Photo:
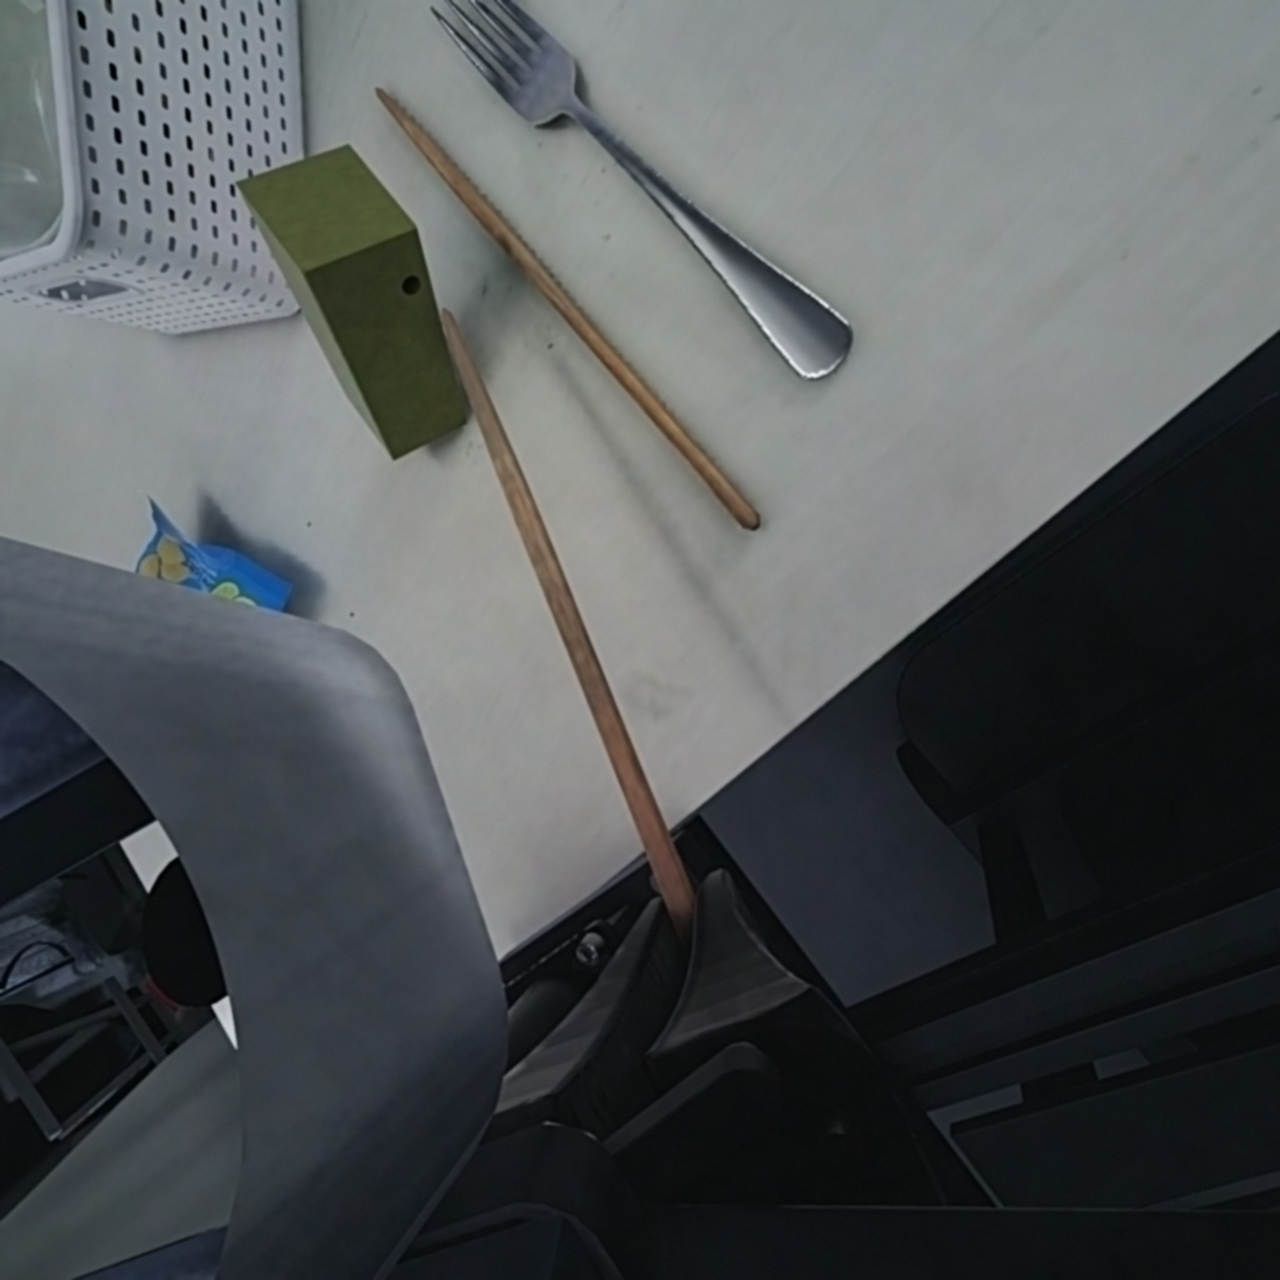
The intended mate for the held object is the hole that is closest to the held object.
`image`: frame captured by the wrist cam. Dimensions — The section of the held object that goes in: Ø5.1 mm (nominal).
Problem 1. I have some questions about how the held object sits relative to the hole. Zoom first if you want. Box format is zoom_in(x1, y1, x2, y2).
zoom_in(350, 260, 510, 420)
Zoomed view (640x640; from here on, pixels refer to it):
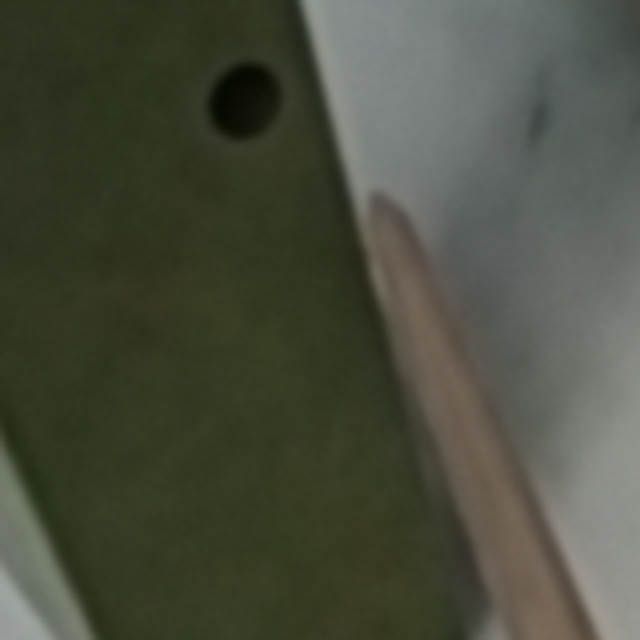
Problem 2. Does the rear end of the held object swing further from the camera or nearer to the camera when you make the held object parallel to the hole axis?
further
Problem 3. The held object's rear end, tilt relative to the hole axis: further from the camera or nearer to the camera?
nearer
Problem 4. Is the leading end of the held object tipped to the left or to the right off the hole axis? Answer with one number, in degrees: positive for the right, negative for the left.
13
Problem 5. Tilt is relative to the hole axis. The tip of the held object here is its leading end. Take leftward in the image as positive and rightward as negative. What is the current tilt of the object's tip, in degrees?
-13°
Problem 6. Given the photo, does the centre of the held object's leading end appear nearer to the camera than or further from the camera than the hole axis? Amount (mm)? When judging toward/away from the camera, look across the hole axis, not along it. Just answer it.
6 mm further
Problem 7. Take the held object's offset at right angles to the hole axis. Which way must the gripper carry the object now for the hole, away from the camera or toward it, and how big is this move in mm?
Toward the camera, 6 mm.
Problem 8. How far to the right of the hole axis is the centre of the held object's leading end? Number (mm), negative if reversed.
3
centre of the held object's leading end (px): (376, 197)
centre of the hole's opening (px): (246, 102)
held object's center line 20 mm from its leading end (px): (449, 379)
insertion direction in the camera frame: [-0.60, -0.78, 0.18]
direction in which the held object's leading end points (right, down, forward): [-0.38, -0.87, 0.31]
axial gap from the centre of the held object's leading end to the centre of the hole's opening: 9 mm
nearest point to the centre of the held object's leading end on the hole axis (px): (307, 178)
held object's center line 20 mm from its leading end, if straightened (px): (516, 371)
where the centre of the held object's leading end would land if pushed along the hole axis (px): (316, 123)
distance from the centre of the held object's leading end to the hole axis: 6 mm
